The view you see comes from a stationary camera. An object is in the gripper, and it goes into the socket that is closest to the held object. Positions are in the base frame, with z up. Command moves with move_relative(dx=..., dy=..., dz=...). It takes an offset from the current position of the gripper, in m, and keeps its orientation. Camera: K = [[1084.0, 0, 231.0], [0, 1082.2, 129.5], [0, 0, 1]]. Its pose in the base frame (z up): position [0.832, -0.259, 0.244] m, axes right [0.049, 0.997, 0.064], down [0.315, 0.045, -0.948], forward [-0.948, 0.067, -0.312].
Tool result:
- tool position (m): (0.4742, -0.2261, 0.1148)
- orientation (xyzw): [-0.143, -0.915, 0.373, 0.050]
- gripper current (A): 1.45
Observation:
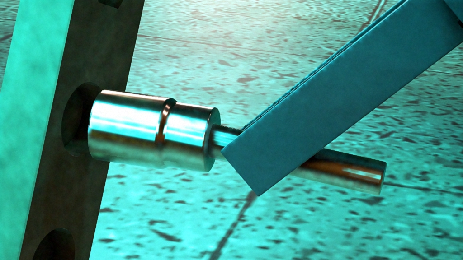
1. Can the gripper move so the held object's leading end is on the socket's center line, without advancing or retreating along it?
move_relative(dx=-0.0047, dy=0.0028, dz=-0.0018)
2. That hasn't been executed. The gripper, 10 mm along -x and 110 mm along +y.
move_relative(dx=-0.0100, dy=0.1100, dz=0.0000)
